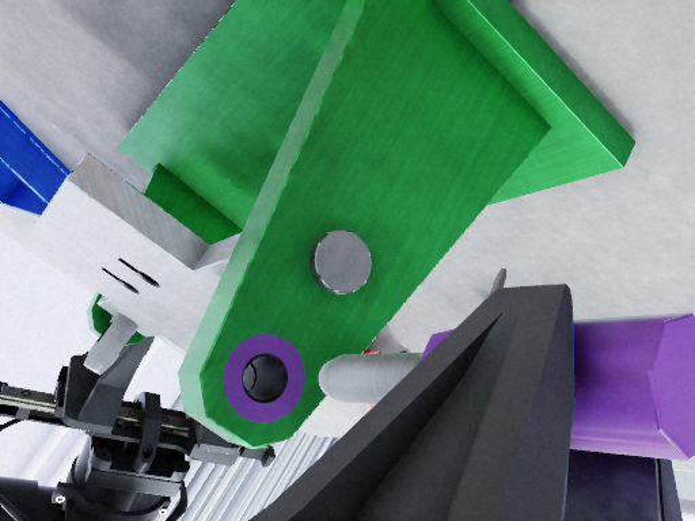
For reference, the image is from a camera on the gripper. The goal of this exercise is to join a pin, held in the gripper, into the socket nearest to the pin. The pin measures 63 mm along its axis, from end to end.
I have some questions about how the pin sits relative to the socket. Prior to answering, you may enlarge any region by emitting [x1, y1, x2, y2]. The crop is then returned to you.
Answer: [170, 240, 420, 490]
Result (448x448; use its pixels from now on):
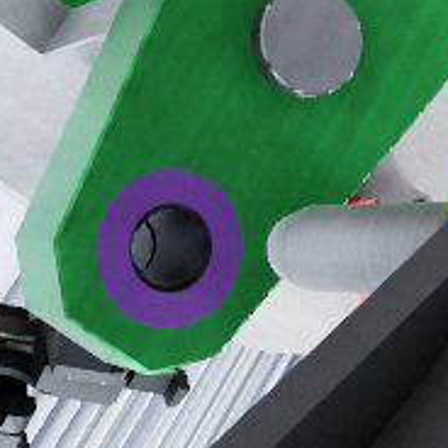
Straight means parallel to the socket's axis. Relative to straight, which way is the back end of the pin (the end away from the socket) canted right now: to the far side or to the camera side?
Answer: Far side
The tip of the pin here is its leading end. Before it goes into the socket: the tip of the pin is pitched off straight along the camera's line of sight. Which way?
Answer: Toward the lens
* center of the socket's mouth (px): (171, 248)
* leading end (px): (291, 248)
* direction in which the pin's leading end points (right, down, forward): [-0.60, 0.12, 0.79]
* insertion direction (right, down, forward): [-0.48, 0.13, 0.87]
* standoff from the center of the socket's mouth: 29.0 mm
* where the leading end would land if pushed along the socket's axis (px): (175, 245)
